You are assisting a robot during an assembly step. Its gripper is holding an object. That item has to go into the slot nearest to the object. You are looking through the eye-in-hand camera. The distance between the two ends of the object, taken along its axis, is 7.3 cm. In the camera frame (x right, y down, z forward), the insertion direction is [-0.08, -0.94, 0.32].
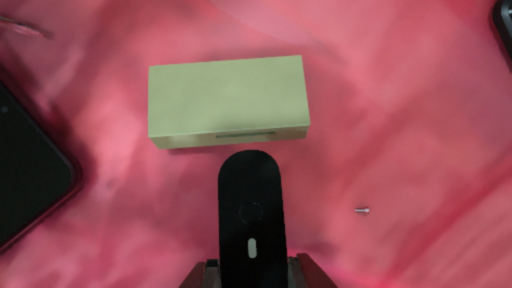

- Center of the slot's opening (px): (245, 134)
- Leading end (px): (247, 150)
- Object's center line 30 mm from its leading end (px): (253, 261)
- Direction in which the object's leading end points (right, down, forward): [-0.06, -0.93, 0.35]
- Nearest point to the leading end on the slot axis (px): (247, 161)
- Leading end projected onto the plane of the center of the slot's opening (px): (245, 120)
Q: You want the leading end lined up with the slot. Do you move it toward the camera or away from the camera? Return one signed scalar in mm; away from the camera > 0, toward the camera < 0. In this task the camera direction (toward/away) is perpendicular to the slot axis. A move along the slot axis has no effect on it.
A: 11.6
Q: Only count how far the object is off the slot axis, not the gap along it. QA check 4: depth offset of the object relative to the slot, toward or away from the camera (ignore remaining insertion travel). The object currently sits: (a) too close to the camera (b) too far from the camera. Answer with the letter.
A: a
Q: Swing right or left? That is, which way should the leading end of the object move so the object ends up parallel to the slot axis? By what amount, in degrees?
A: Left, 1°
